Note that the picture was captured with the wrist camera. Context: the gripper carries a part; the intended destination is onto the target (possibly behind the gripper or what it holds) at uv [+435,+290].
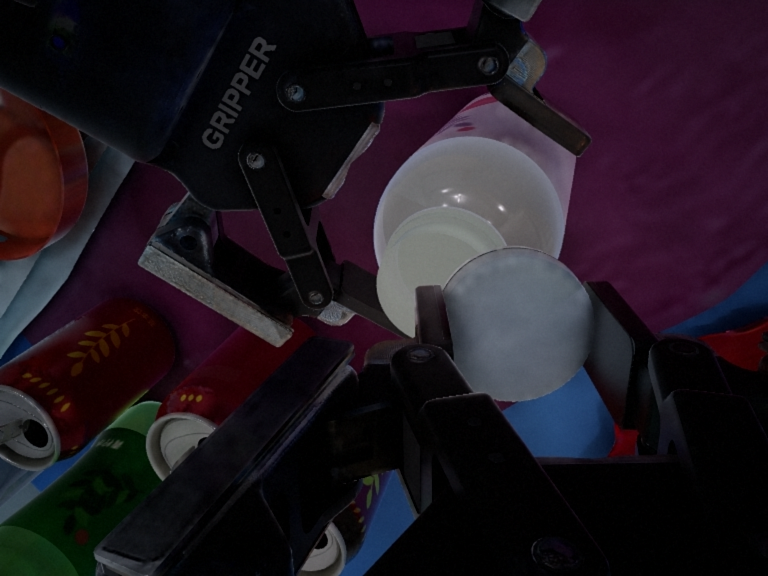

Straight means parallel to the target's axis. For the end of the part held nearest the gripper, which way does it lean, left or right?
right
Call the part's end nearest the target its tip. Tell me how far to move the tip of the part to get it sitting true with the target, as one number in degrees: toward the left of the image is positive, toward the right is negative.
-11°
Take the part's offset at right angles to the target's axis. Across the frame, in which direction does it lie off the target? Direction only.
right
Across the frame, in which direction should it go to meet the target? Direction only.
left
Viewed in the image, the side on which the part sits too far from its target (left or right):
Right
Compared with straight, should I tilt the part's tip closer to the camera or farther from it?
Closer to the camera.
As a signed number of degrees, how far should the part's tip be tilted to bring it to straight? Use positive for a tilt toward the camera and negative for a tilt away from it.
+11°
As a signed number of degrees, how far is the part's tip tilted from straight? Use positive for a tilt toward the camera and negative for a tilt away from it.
-11°
